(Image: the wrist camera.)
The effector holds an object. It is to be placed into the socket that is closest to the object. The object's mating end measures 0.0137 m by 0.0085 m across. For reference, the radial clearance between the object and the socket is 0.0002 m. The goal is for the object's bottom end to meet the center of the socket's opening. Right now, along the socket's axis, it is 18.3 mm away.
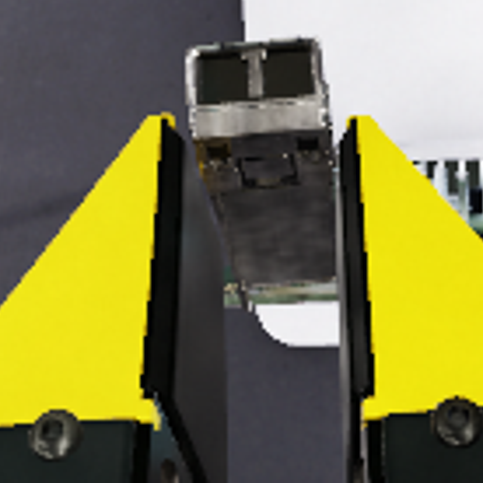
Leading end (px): [293, 280]
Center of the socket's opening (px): [308, 258]
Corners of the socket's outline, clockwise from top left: [258, 225], [354, 221], [358, 291], [262, 294]
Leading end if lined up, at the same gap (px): [292, 278]
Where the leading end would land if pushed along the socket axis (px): [309, 259]
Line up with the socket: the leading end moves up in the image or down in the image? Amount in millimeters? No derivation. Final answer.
0.2 mm up
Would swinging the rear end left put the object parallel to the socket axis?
Yes
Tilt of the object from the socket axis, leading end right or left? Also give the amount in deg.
3° left
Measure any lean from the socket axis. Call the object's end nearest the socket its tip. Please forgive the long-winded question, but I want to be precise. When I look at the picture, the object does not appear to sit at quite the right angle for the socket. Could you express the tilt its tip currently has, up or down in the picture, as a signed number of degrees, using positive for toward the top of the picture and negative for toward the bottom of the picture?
-28°
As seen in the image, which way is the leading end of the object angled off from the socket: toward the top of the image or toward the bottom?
bottom
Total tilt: 28°
